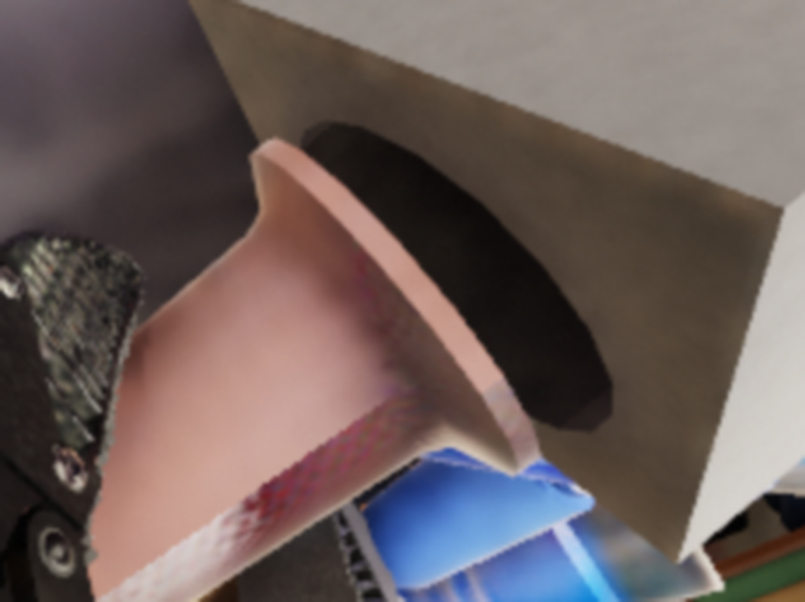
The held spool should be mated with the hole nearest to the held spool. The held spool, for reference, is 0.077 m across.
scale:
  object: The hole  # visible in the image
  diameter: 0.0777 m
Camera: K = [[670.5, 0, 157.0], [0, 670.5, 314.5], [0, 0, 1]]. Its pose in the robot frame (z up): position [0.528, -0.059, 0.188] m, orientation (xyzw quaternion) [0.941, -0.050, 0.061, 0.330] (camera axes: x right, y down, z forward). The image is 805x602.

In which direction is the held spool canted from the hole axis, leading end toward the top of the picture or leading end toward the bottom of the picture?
down
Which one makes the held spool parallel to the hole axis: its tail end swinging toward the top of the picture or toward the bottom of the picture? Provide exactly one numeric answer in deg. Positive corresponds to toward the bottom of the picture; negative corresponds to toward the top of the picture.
4
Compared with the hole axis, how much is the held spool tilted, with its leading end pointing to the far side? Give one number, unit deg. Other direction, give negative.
-6
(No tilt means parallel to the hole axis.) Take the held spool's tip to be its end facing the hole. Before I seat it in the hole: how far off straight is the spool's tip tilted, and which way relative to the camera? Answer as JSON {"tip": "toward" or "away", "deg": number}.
{"tip": "toward", "deg": 6}
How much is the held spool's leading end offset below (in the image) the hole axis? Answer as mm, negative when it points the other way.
-3
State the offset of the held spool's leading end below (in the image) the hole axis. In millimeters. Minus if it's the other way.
-3
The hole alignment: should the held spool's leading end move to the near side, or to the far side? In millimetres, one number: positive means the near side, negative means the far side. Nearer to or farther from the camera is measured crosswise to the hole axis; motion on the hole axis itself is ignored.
-3
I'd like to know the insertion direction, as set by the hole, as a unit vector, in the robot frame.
[0.84, 0.46, -0.28]
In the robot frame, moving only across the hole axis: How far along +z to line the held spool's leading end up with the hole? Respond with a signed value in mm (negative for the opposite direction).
0
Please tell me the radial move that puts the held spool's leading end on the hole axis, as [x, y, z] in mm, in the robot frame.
[2.0, -3.6, 0.1]
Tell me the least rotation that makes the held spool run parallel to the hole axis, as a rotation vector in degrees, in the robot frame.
[-4, 6, -2]
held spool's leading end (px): (387, 297)
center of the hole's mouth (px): (431, 279)
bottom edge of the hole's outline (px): (581, 433)
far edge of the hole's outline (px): (391, 311)
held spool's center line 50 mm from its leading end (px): (188, 446)
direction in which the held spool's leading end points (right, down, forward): [0.78, -0.61, -0.12]
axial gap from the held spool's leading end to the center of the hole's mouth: 10 mm
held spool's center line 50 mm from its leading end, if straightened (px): (194, 461)
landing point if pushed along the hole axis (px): (424, 266)
